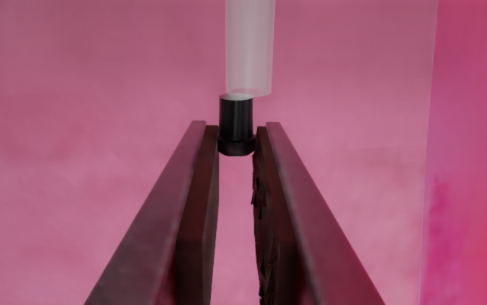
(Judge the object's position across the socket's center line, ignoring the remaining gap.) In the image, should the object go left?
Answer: No

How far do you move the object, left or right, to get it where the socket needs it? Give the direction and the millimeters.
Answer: 2.6 mm right

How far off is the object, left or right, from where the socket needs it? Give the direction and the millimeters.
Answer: 2.6 mm left

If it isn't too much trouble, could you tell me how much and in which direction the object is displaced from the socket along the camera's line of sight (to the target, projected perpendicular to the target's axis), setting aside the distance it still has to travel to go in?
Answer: 2.9 mm toward the camera

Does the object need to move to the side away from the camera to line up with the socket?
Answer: Yes

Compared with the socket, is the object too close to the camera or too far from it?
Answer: Too close
